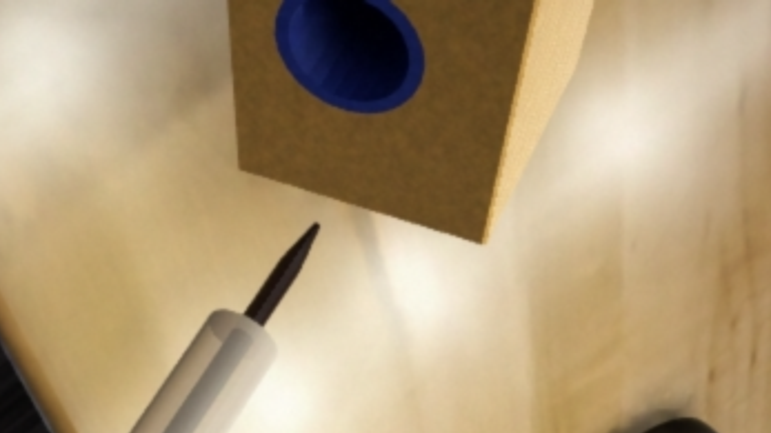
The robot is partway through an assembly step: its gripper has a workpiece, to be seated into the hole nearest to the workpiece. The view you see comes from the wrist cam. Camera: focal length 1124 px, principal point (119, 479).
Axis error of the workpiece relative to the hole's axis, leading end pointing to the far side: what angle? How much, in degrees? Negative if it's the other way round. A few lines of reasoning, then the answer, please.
If it were straight, the workpiece would be seen about 54° from end-on
It's seen about 56° from end-on
Its back end leans 56 - 54 = 2° to the far side, so its leading end points to the near side
=> -2

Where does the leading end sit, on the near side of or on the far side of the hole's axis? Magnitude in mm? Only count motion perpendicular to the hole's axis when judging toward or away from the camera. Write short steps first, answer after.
Leading end at (317, 225), hole at (347, 50)
Gap along the axis ≈ 14.5 mm
Pushed straight in, it lands at (371, 131)
Its miss has a component of 58.0 px to the far side
Scale that way ≈ 6.74 px/mm
Offset = 58.0 / 6.74 = 8.6 mm
=> far side, 8.6 mm

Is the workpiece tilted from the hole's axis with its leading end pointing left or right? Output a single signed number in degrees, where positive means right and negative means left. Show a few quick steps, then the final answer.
Leading end at (317, 225)
20 mm back along its center line: (222, 365)
If it were straight, that would be at (233, 368)
The difference has a component of 10.8 px left
At about 9.85 px/mm, that's 10.8 / 9.85 = 1.1 mm
Its back end leans asin(1.1 / 20) = 3° that way, so its leading end points right
=> 3
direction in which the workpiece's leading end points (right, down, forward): [0.53, -0.78, 0.31]
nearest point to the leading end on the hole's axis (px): (288, 146)
